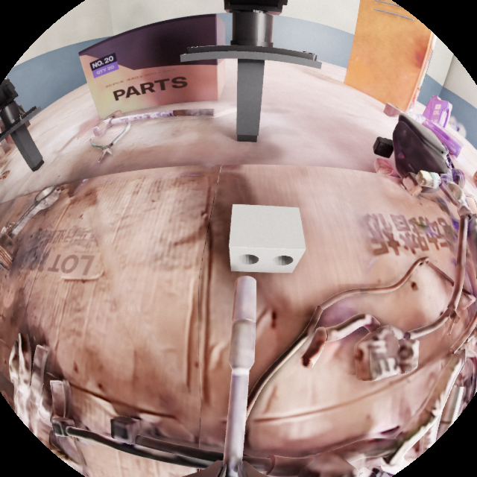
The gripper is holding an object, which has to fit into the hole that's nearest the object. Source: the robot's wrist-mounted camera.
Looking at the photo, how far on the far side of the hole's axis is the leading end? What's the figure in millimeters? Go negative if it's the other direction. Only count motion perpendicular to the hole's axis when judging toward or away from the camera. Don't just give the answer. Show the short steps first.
Leading end at (245, 281), hole at (247, 259)
Gap along the axis ≈ 16.0 mm
Pushed straight in, it lands at (246, 264)
Its miss has a component of 5.0 px to the far side
Scale that way ≈ 0.5 px/mm
Offset = 5.0 / 0.5 = 10.0 mm
Final answer: +10.0
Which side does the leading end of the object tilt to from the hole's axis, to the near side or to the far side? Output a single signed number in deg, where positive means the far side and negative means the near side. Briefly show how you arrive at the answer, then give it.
If it were straight, the object would be seen about 69° from end-on
It's seen about 58° from end-on
Its rear end leans 69 - 58 = 11° to the near side, so its leading end points to the far side
Final answer: +11
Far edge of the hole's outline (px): (247, 264)
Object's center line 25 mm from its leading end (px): (244, 307)
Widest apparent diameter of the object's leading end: 21 px
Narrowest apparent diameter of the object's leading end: 11 px
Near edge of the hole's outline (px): (247, 254)
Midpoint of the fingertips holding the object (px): (232, 469)
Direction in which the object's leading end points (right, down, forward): [0.06, -0.71, 0.70]
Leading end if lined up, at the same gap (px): (247, 276)
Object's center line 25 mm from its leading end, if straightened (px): (244, 309)
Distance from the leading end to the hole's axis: 10.2 mm
